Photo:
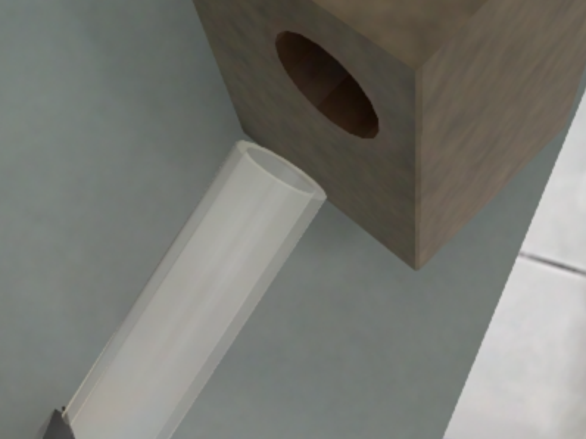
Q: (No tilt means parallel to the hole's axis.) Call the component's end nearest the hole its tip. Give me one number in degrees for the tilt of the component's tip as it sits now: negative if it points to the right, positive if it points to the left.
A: +12°
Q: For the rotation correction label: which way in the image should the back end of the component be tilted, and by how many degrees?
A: Left, 12°
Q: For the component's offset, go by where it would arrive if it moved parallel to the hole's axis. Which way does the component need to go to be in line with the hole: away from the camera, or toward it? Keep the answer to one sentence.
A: It needs to go toward the camera.
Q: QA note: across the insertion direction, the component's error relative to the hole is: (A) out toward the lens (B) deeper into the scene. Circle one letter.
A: B
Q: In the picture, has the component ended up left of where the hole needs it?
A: No
